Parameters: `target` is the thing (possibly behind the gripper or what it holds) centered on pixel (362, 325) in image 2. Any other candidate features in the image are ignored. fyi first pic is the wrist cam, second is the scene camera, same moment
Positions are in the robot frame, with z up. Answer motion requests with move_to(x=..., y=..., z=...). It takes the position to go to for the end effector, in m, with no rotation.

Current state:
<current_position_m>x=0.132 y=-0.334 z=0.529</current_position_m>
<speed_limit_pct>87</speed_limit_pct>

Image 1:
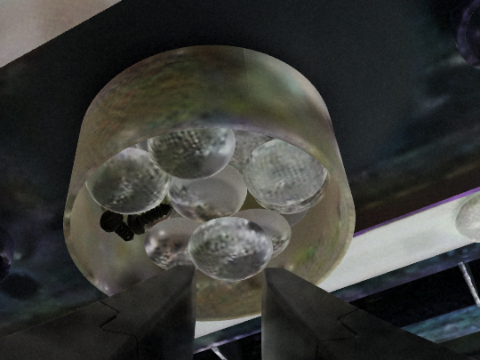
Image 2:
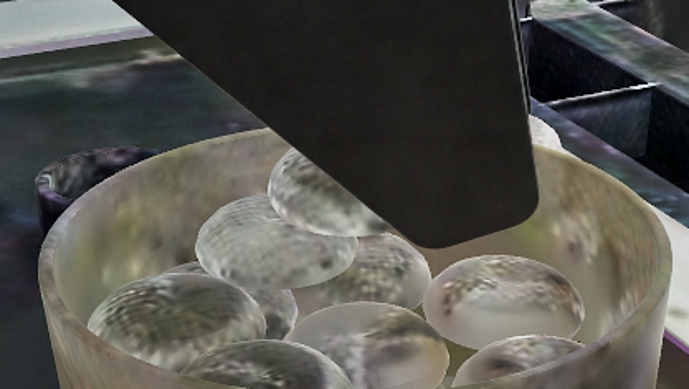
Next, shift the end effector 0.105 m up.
move_to(x=0.132, y=-0.334, z=0.634)
